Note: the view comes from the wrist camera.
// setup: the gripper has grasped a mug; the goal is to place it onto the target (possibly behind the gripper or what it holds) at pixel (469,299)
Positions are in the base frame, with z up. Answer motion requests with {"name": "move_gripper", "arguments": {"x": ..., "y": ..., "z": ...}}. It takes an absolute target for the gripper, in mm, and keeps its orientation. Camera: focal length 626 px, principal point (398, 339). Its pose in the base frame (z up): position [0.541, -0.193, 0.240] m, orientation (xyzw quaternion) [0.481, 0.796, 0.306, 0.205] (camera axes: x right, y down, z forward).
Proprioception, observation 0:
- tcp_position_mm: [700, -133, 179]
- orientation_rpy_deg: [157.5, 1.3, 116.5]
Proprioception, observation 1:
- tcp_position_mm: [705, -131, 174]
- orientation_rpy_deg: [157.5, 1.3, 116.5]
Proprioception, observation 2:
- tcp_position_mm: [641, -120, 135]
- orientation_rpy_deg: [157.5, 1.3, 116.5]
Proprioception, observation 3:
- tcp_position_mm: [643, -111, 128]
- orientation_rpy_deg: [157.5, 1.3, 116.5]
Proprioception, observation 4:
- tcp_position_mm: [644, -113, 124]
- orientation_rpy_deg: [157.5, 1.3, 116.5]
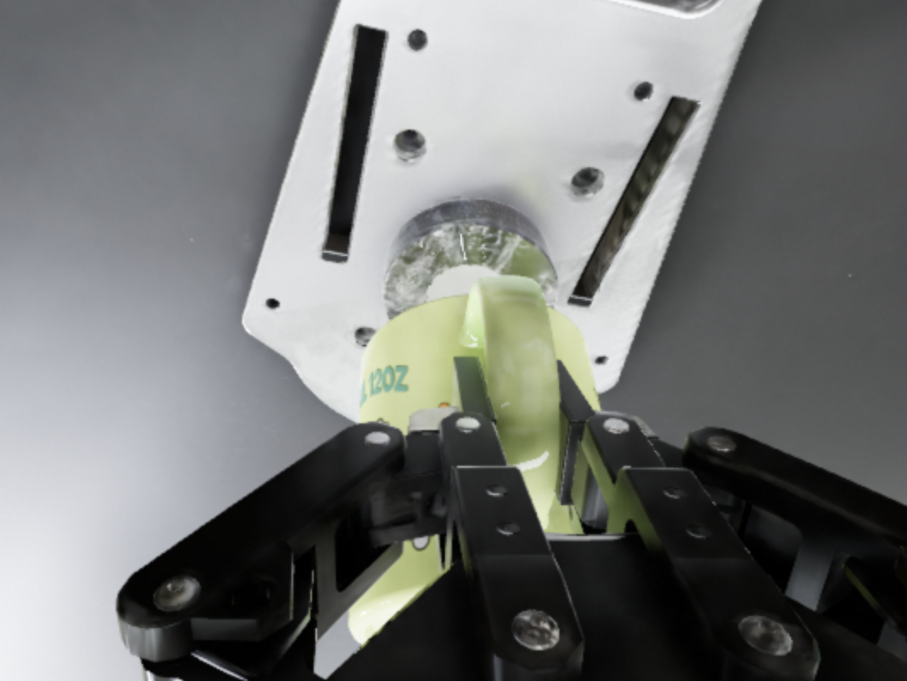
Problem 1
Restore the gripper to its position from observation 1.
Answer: {"name": "move_gripper", "arguments": {"x": 705, "y": -131, "z": 174}}
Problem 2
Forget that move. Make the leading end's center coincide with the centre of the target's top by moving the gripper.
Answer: {"name": "move_gripper", "arguments": {"x": 637, "y": -117, "z": 93}}
